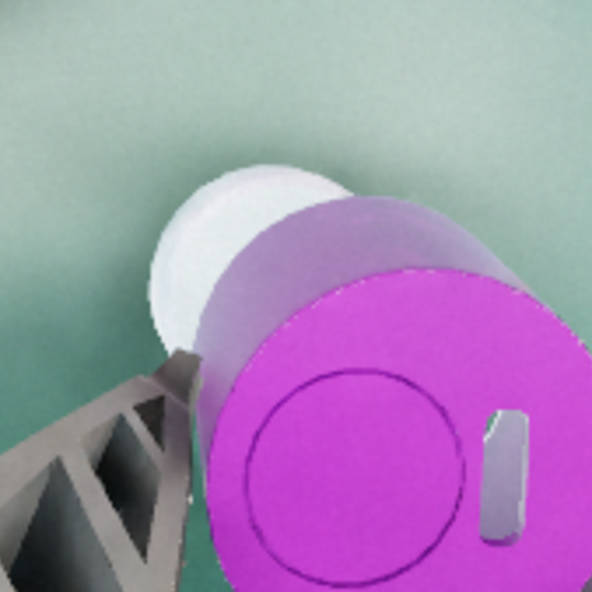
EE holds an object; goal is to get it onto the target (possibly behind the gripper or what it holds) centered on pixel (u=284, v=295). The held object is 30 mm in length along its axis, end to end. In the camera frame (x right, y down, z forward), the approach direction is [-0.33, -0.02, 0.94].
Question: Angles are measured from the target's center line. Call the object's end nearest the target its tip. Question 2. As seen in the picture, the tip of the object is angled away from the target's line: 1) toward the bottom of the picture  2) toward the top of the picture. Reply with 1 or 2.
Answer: 2

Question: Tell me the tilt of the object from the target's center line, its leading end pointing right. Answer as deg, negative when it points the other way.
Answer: 8

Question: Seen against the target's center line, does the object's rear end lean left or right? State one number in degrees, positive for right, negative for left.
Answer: -8

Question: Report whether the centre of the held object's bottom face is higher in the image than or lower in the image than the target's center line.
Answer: Lower

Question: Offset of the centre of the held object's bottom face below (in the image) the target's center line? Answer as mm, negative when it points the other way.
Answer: 1.4

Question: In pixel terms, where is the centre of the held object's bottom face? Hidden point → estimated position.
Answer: (361, 361)

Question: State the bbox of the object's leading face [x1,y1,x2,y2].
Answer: [192, 195, 523, 526]

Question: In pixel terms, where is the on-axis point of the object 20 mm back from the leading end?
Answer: (397, 433)

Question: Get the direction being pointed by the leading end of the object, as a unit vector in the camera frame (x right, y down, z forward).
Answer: [-0.20, -0.05, 0.98]

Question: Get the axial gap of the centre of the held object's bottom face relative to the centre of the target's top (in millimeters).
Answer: 23.0

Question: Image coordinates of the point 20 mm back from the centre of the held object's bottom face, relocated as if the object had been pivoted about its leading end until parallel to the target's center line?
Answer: (435, 421)

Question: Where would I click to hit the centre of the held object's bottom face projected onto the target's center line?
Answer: (346, 344)

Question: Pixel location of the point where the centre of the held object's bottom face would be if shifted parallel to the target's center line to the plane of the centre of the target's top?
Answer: (297, 309)
